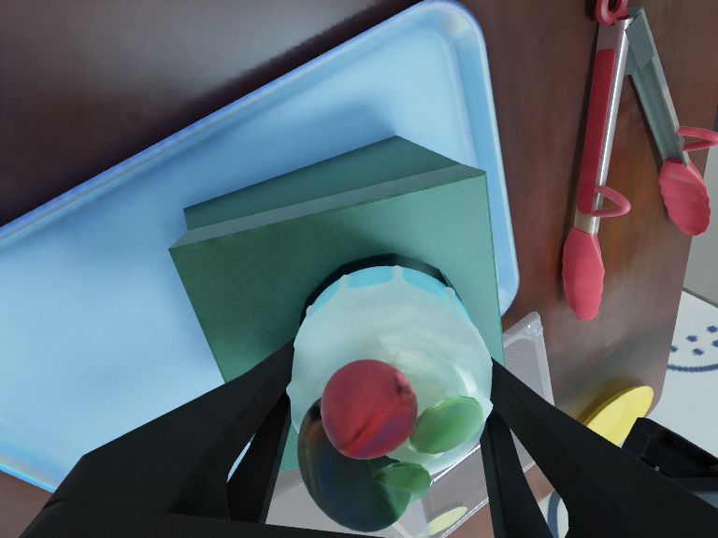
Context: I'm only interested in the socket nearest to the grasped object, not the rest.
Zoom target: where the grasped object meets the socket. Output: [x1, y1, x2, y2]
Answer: [190, 118, 610, 538]
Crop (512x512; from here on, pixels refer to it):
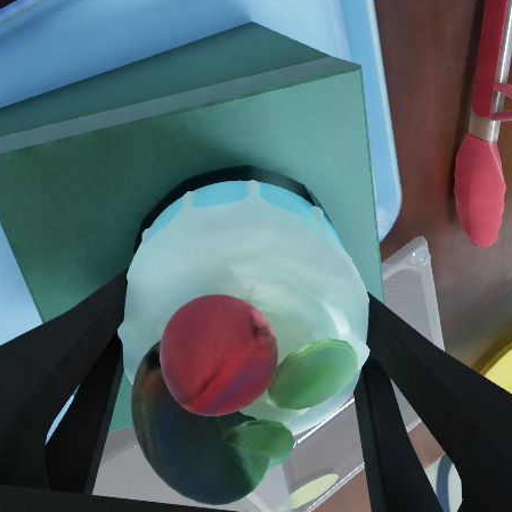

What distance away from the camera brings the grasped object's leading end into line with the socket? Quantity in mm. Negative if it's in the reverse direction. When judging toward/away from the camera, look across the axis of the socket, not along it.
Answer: 0

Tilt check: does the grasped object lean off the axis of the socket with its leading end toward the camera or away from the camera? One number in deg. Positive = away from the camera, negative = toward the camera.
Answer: 4
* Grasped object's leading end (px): (240, 279)
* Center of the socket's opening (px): (235, 263)
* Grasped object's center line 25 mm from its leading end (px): (241, 327)
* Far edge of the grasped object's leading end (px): (268, 363)
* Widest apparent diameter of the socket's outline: 209 px
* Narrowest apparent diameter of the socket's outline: 178 px
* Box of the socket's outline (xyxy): [130, 166, 335, 347]
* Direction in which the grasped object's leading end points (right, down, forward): [0.06, -0.33, 0.94]
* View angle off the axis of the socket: 32°
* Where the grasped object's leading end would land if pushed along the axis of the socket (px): (235, 265)
